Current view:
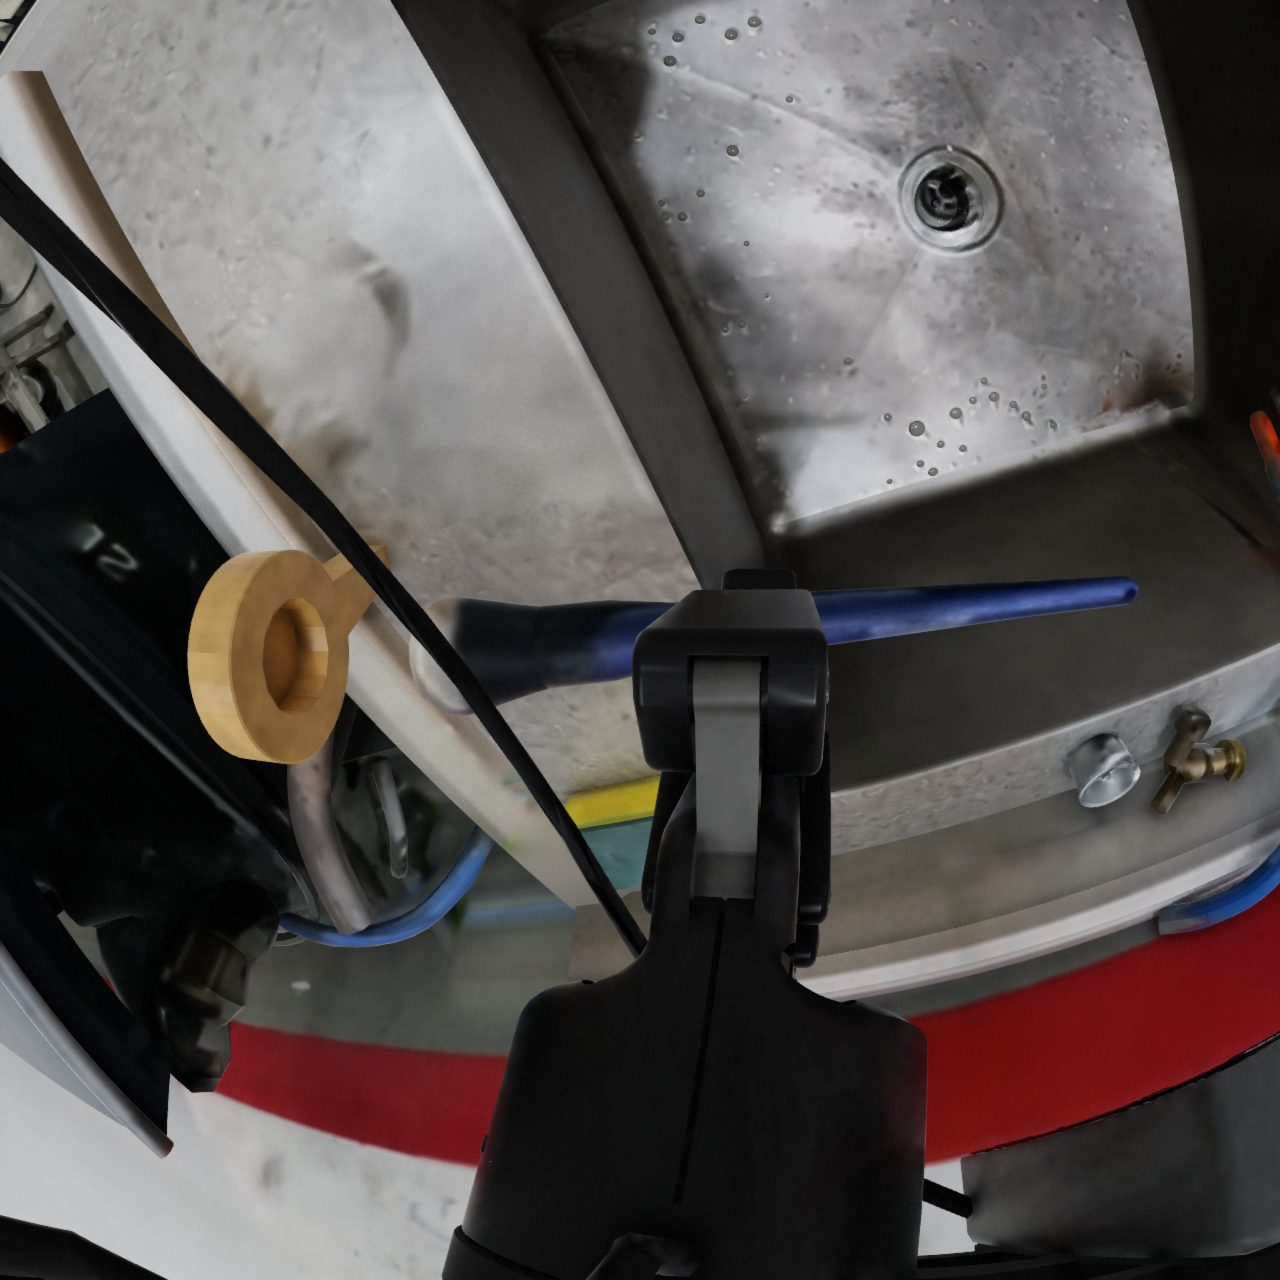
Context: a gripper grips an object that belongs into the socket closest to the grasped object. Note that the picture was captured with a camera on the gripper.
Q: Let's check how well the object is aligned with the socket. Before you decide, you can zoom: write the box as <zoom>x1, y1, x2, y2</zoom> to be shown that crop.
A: <zoom>120, 450, 660, 990</zoom>
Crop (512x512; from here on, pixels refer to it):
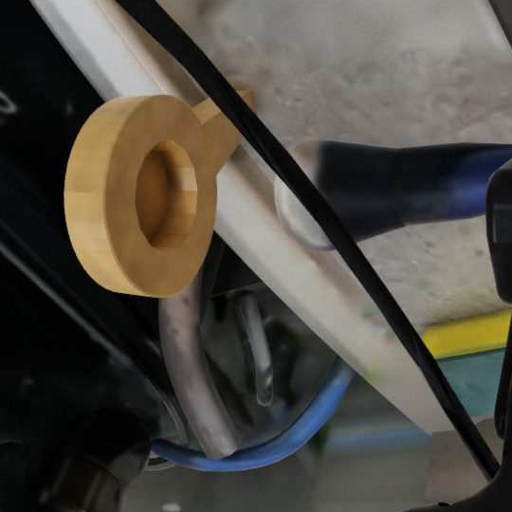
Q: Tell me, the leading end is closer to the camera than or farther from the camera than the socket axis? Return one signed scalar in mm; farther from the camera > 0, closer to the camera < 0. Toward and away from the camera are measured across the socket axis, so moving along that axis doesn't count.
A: 11.8
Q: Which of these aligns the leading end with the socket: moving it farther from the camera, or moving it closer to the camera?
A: closer
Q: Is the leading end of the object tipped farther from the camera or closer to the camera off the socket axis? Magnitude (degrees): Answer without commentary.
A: farther, 4 degrees
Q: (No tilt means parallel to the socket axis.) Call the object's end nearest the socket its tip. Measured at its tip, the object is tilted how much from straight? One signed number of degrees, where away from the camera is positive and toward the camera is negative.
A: +4°
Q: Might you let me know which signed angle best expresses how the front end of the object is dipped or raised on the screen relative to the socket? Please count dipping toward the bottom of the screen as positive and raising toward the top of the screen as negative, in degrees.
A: +6°
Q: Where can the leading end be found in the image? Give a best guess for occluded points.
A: (293,197)
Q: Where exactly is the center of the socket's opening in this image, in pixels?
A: (168,196)
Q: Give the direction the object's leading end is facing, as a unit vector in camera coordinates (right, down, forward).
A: [-0.99, 0.10, 0.14]
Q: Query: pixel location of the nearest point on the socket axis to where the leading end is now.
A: (280,199)
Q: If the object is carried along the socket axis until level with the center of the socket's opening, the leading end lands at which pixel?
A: (185,194)
